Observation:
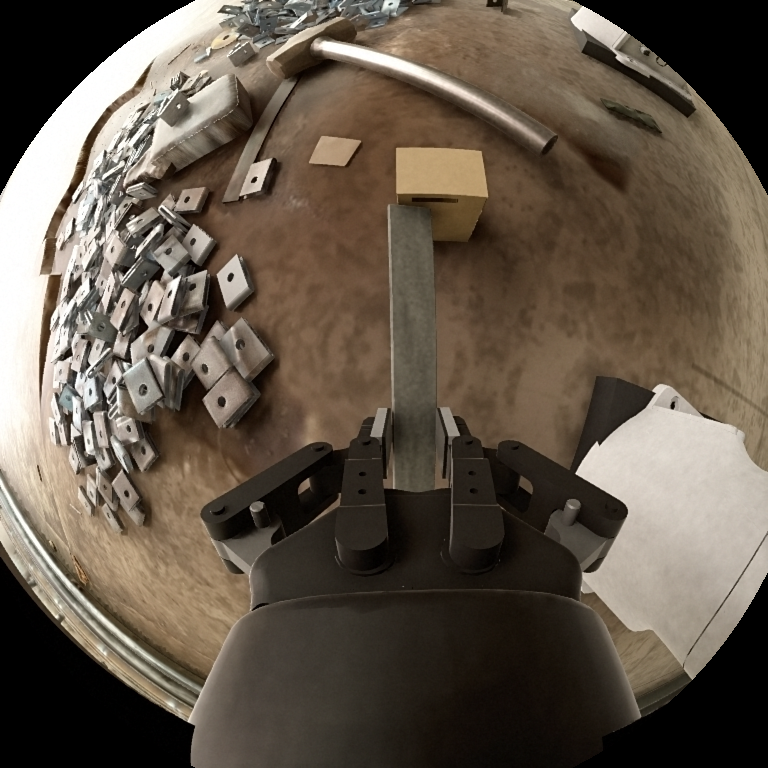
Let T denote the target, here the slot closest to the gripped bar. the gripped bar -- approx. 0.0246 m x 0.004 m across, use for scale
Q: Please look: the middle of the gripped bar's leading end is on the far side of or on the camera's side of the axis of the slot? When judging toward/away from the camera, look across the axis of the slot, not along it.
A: Far side
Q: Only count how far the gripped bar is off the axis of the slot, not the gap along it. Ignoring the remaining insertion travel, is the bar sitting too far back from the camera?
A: Yes.
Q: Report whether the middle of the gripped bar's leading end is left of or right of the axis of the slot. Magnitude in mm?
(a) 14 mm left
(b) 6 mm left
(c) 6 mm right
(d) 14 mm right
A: a
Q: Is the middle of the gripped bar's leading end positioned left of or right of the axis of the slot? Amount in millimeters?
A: Left, 14 mm
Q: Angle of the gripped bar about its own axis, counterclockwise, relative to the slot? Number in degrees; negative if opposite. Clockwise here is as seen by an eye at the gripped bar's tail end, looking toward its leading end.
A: -17
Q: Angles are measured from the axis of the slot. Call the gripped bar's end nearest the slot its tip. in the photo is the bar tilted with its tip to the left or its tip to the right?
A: left
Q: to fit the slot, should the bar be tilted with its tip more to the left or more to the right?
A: right
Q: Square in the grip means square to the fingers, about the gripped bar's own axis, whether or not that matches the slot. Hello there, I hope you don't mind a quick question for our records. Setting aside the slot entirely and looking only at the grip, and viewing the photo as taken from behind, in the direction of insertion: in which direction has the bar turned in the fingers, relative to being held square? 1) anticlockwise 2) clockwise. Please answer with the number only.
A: 2
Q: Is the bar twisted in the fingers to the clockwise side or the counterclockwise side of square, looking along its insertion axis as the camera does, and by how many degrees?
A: the clockwise side, 16 degrees
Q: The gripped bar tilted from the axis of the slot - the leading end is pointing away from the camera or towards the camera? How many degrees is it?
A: Towards, 3°
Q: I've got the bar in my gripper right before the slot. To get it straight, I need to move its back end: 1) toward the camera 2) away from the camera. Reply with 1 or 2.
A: 1
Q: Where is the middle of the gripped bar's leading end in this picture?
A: (409,207)
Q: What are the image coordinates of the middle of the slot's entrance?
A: (435,200)
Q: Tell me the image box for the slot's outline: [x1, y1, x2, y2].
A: [411, 197, 458, 203]
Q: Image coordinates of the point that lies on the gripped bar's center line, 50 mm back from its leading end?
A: (412,290)
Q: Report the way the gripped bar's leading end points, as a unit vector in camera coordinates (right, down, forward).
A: [-0.02, -0.99, -0.12]
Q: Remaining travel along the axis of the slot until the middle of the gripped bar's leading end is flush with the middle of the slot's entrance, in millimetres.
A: 2 mm
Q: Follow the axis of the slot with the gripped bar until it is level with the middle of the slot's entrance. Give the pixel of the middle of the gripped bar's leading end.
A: (409,204)
